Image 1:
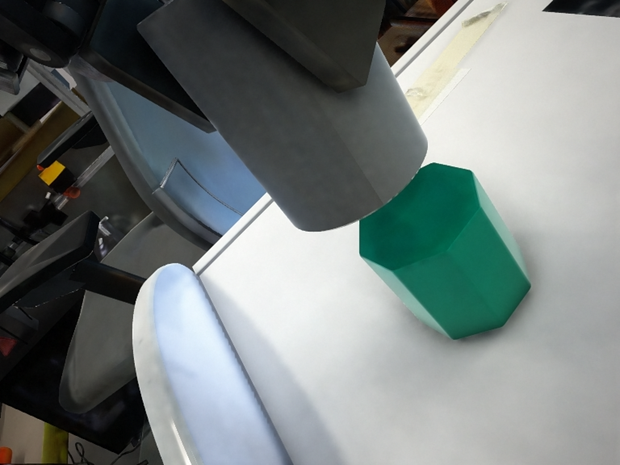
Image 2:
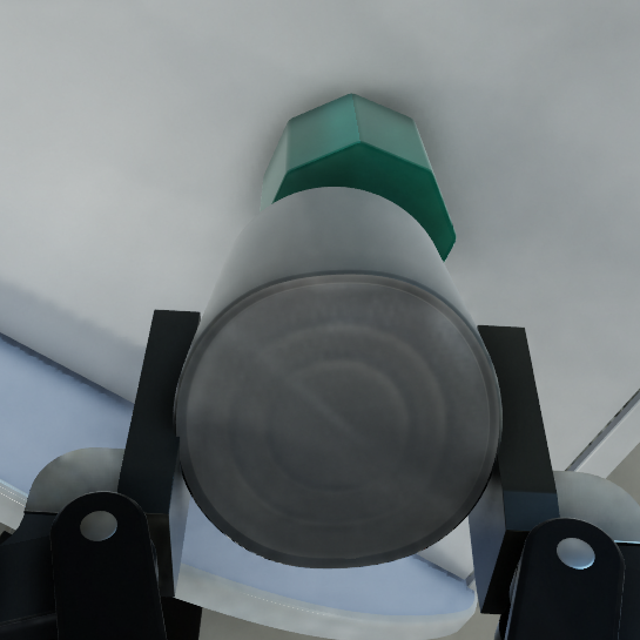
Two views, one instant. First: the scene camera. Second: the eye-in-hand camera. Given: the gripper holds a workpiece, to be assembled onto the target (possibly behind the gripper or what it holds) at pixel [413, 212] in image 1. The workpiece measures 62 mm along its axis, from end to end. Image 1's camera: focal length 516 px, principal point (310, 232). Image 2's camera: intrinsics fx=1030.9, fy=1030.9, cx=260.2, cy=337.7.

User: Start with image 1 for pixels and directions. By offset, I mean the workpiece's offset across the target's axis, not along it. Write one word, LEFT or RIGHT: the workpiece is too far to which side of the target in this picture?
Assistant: LEFT
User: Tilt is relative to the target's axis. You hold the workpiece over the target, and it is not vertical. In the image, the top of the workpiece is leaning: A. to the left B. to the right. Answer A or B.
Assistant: B
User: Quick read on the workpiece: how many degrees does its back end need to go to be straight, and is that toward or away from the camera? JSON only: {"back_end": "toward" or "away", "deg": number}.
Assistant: {"back_end": "toward", "deg": 7}
